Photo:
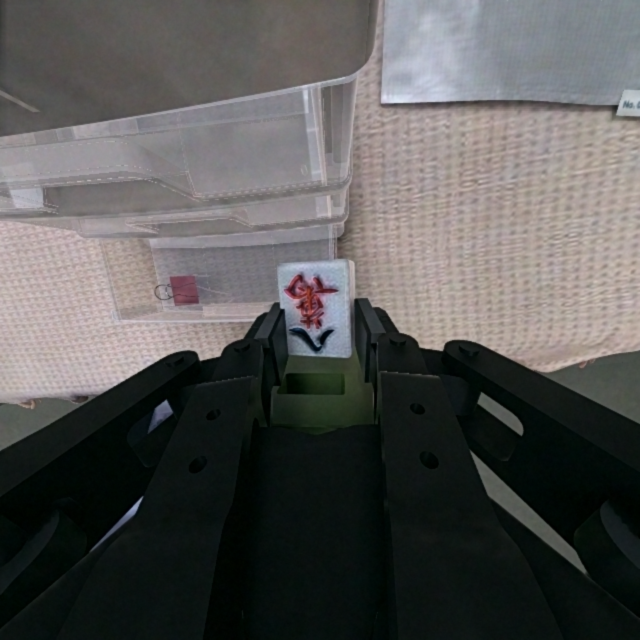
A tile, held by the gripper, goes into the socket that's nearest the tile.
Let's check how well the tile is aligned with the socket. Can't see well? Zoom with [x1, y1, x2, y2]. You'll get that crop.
[200, 230, 420, 450]
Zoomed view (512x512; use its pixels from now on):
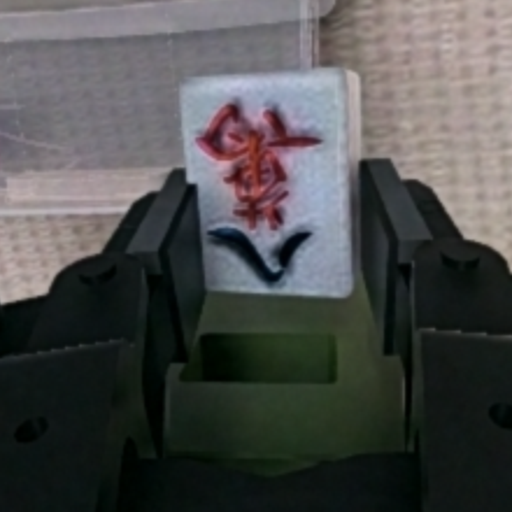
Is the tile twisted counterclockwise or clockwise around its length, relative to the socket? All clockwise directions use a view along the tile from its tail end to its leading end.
Clockwise
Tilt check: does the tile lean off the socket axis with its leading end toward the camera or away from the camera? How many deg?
Toward, 1°
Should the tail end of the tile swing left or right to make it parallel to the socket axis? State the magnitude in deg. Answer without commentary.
Right, 1°
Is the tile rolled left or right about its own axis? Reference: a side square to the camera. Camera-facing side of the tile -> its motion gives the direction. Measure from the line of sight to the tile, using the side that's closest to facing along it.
Left
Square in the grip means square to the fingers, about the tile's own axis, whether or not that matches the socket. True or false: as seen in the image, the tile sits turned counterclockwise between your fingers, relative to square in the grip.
False
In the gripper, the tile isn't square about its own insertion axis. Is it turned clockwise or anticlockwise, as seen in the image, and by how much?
clockwise, 14°
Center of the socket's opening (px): (262, 356)
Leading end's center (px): (283, 278)
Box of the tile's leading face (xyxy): [194, 261, 364, 301]
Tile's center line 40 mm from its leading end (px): (273, 86)
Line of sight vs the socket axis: 61°
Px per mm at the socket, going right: 4.5
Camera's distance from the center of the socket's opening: 11.7 cm
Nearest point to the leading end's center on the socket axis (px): (258, 280)
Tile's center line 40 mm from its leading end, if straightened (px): (275, 86)
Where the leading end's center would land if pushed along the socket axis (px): (286, 354)
